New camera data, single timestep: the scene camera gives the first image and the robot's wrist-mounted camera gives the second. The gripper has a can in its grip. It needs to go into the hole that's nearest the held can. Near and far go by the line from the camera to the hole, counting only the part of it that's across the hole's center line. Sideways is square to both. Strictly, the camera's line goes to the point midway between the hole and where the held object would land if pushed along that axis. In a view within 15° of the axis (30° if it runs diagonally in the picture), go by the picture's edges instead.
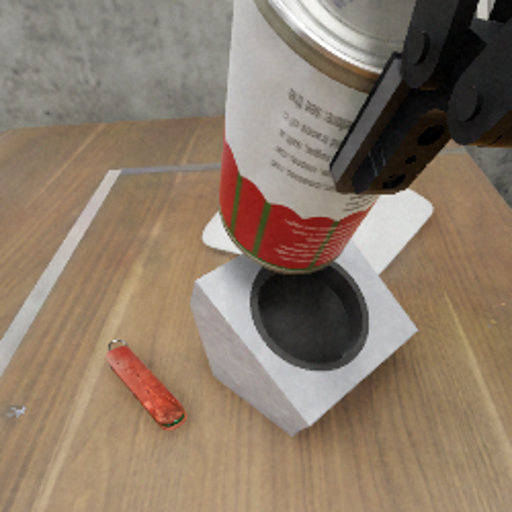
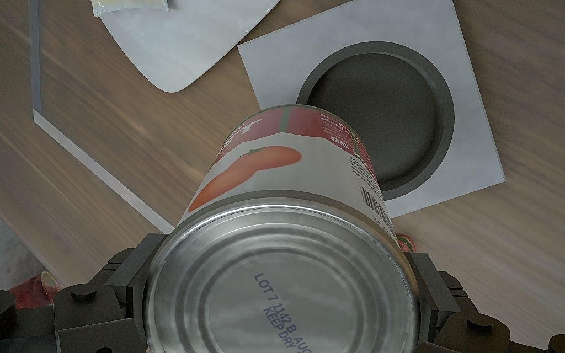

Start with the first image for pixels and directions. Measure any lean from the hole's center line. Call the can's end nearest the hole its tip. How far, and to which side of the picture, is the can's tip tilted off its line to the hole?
4° to the right
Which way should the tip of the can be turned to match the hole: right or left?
Left
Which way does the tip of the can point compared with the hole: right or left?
Right
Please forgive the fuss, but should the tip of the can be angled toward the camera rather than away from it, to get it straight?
Yes
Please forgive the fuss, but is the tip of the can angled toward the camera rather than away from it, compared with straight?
No
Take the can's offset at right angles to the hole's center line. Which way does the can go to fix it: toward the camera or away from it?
Toward the camera, 7.0 mm.
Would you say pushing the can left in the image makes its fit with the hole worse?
Yes
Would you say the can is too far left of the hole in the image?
Yes
